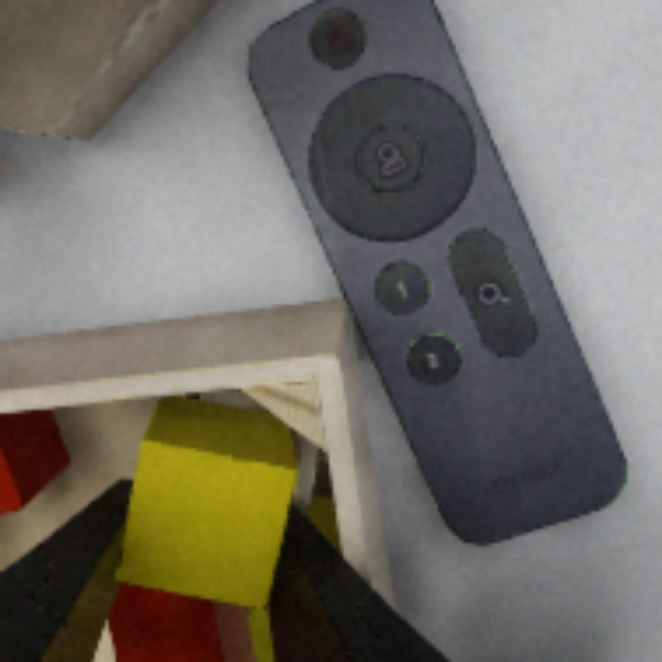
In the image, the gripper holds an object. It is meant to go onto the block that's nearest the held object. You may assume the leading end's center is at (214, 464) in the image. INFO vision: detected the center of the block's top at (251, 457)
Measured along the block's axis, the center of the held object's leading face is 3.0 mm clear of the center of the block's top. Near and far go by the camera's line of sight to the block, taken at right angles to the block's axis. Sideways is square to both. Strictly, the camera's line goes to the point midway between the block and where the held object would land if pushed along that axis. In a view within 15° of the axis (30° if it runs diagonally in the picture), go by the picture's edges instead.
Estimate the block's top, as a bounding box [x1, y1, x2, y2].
[179, 382, 329, 532]
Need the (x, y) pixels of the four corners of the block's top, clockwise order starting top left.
(198, 382), (329, 411), (303, 532), (179, 500)
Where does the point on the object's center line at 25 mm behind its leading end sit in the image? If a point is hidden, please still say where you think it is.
(205, 521)
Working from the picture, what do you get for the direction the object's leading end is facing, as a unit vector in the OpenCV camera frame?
[0.02, -0.19, 0.98]
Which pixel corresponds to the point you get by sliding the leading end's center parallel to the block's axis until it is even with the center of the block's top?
(217, 459)
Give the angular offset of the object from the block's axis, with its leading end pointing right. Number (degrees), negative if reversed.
-9
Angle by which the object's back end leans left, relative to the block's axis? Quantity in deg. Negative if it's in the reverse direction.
-9
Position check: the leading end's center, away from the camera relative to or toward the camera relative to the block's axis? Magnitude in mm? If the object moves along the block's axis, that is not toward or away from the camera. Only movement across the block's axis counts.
away, 4 mm
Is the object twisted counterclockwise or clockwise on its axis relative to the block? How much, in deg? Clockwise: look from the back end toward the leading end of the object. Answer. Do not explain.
clockwise, 2°
